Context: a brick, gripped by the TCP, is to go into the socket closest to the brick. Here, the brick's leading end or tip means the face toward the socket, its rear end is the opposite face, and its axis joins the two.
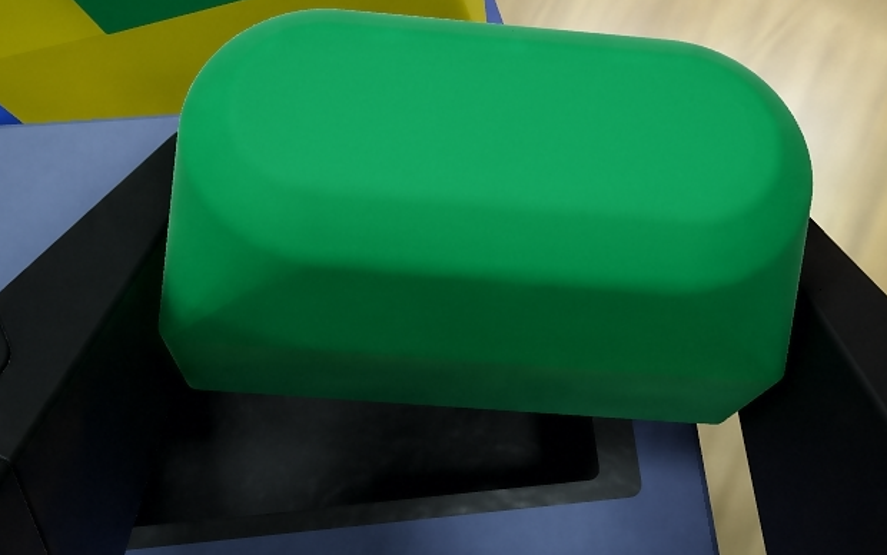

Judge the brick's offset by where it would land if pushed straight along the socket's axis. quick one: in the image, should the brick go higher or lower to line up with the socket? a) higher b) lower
b
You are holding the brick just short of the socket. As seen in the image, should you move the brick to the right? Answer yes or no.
No
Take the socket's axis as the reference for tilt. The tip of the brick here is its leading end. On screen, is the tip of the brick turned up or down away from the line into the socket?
down
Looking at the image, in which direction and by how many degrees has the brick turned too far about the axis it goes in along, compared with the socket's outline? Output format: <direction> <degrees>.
clockwise 9.0
